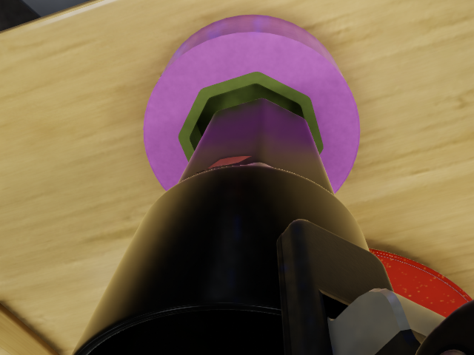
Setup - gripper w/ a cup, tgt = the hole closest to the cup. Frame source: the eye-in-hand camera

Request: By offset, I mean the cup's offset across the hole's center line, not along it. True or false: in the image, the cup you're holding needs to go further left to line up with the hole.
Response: True

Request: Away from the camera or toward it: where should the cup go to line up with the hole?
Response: Away from it

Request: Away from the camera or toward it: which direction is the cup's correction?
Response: Away from the camera.

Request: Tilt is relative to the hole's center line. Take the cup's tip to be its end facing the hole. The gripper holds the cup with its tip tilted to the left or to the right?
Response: The tip is tilted to the right.
